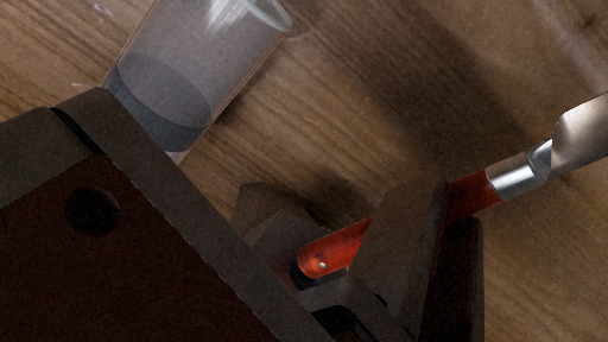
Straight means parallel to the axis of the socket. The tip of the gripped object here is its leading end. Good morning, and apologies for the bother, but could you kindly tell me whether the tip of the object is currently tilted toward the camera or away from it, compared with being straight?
Toward
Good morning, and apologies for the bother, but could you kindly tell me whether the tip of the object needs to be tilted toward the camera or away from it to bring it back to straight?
Away
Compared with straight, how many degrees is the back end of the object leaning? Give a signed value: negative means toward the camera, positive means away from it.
+8°
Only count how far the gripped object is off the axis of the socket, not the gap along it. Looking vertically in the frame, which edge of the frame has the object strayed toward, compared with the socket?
The top edge
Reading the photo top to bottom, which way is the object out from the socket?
Toward the top
